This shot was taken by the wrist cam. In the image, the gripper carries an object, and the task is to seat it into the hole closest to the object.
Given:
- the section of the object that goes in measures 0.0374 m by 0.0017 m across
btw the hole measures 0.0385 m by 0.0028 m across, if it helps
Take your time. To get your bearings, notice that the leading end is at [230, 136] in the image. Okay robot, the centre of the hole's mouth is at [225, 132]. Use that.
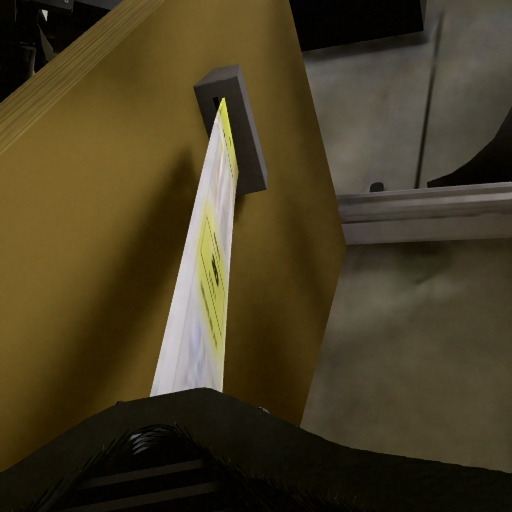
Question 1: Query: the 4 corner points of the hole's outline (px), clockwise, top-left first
[212, 98], [217, 96], [237, 165], [232, 166]

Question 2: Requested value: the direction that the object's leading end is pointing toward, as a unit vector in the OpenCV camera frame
[-0.01, -0.43, 0.90]

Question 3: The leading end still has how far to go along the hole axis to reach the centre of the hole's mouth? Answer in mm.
21.1 mm

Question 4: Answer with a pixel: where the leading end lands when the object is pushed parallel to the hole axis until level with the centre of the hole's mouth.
[233, 121]

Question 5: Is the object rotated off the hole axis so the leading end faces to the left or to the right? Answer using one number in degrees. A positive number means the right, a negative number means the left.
-1

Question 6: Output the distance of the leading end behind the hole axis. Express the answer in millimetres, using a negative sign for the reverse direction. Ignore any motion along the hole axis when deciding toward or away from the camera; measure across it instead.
-6.8

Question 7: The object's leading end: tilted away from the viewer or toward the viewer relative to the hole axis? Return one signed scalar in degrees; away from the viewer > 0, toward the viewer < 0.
7

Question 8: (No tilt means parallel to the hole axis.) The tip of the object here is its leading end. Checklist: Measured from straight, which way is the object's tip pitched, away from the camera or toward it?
The tip is pitched 7° away from the camera.

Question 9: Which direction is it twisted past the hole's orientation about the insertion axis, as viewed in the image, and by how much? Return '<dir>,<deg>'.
clockwise,4

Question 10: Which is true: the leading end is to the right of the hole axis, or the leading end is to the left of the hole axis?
right

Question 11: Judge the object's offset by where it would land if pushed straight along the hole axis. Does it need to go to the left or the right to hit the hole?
left
